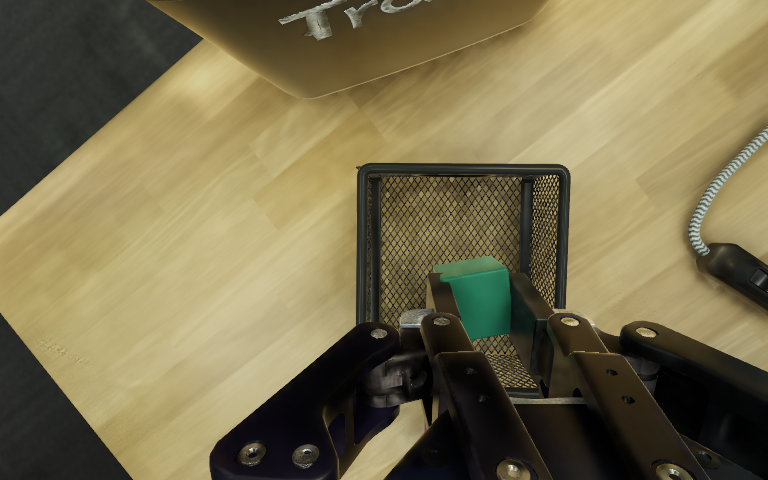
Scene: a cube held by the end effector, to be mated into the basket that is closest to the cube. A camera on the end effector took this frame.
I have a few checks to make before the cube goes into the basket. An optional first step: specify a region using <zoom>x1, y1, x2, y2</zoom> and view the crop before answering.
<zoom>290, 40, 730, 480</zoom>
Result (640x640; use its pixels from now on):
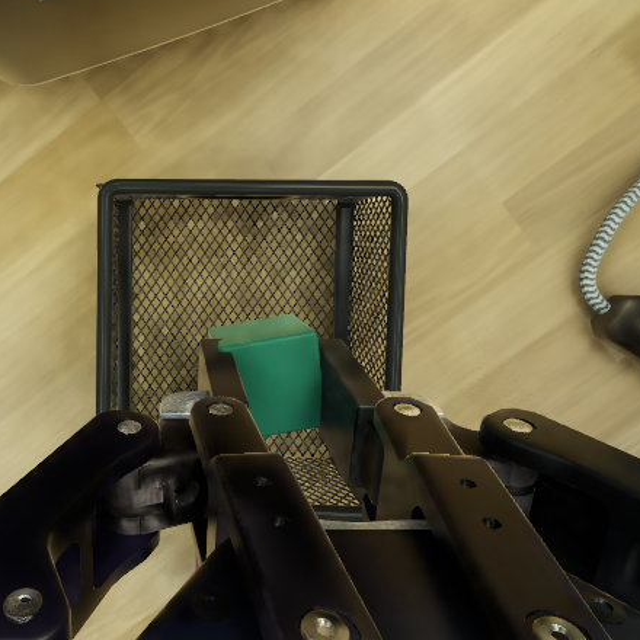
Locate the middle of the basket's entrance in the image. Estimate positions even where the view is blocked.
x=246, y=352
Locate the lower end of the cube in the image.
x=255, y=362
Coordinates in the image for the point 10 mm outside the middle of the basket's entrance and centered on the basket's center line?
x=250, y=357
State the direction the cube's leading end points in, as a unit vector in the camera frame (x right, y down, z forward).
[0.01, -0.16, 0.99]
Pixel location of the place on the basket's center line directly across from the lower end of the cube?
x=254, y=364
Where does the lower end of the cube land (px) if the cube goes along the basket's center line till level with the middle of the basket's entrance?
x=247, y=350
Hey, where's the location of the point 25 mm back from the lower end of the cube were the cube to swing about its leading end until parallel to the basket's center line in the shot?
x=267, y=380
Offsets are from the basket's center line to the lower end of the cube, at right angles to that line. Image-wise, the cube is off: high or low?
High
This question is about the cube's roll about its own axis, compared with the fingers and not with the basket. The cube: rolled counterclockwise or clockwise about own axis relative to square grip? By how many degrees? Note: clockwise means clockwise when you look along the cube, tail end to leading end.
counterclockwise, 9 degrees
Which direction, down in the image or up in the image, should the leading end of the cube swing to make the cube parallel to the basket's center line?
down
